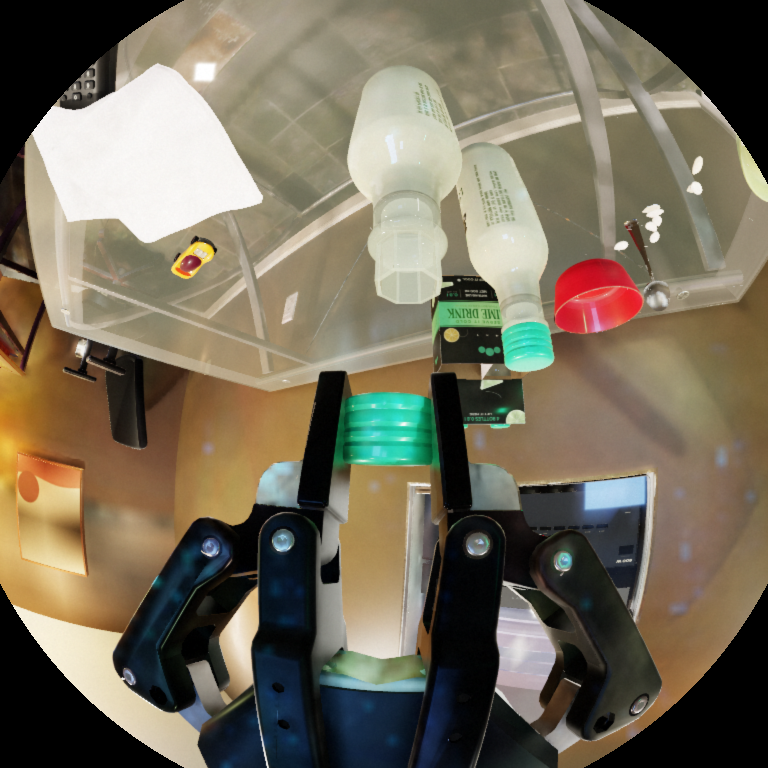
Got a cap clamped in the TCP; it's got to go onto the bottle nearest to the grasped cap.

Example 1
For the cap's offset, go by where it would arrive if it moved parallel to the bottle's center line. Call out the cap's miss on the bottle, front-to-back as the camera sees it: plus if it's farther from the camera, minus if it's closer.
+9 mm

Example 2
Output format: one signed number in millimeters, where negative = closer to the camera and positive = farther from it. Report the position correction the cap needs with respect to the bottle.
-9

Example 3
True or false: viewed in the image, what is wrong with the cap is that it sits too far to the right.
False
